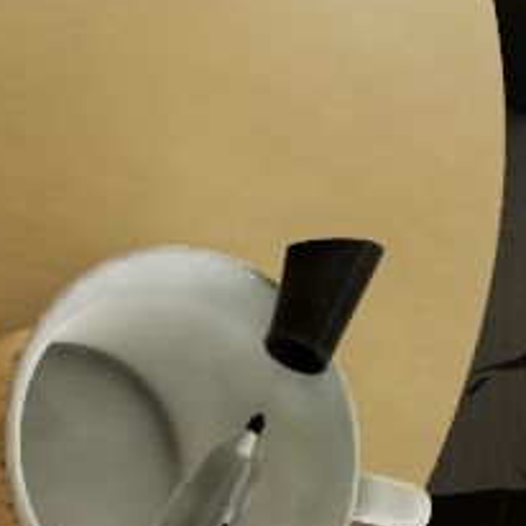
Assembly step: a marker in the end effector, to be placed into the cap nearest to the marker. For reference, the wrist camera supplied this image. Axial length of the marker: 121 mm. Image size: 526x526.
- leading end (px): (264, 410)
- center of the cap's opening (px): (294, 355)
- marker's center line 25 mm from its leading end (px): (209, 508)
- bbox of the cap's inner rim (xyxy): [267, 336, 322, 373]
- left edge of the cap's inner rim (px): (267, 342)
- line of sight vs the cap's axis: 62 degrees
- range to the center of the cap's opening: 19.7 cm
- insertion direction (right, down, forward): [0.44, -0.76, 0.48]
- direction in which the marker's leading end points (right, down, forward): [0.47, -0.73, 0.51]
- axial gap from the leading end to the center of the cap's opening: 20.1 mm
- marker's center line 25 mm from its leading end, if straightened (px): (212, 512)
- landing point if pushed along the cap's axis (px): (301, 336)
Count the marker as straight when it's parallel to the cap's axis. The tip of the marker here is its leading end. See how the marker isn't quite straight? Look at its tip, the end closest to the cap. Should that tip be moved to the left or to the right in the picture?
Left
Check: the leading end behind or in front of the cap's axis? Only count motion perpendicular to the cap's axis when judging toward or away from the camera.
in front
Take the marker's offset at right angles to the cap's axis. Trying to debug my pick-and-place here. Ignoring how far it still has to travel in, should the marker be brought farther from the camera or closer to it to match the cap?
Farther
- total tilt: 3 degrees
